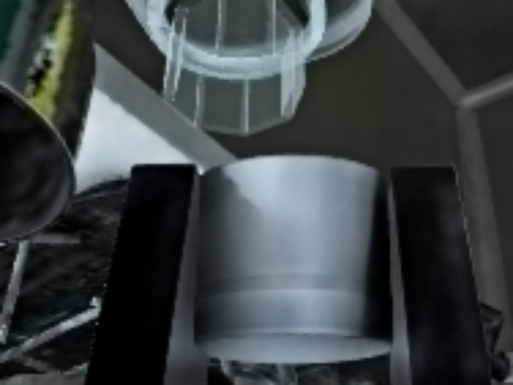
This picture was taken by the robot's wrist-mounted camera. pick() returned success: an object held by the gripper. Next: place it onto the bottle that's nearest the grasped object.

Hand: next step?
Swing the object's tail end 15° towards the camera, pivoting on its leading end. Move the object 7 mm left. Then slide it straight on.
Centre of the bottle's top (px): (232, 93)
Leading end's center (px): (291, 189)
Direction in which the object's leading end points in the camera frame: [0.02, -0.89, 0.45]
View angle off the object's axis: 71°
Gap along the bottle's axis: 14 mm
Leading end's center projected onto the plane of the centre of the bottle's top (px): (291, 96)
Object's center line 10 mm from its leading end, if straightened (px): (290, 265)
